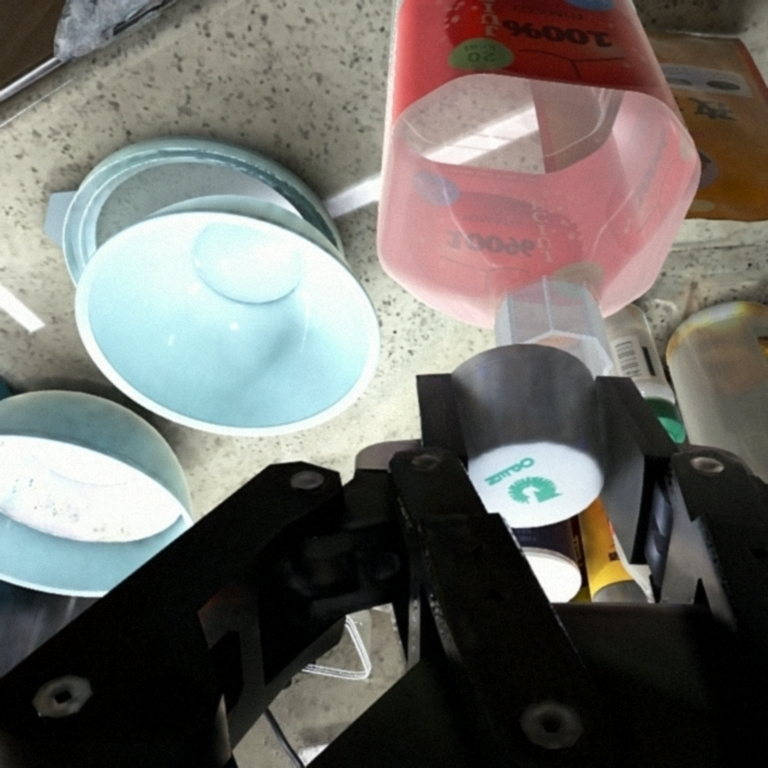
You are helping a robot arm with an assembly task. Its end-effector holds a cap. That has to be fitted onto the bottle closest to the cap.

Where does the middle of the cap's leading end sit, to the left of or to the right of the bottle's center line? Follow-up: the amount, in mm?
Left, 9.3 mm
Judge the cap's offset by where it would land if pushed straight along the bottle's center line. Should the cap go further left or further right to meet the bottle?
right
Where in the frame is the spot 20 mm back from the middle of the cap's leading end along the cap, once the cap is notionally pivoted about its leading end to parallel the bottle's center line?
[525, 472]
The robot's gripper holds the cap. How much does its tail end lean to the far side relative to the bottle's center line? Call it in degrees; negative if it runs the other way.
1
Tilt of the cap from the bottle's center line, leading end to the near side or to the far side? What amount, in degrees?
Near side, 1 degree
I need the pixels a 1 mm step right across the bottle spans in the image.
4.2
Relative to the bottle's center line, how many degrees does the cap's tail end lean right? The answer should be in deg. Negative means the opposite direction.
1
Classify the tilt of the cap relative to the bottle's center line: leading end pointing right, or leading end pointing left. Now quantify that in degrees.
Left, 1 degree
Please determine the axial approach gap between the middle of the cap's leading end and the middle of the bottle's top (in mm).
22.5 mm
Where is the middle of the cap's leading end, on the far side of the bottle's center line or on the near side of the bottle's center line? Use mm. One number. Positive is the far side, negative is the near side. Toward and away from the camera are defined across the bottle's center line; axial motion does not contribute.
-16.9
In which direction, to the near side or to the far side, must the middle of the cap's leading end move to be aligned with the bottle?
Far side
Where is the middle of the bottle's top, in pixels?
[555, 370]
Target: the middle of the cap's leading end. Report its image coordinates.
[516, 397]
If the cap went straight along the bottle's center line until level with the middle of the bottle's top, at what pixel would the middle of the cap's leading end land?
[508, 326]
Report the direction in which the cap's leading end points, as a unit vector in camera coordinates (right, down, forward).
[0.01, -0.73, 0.68]
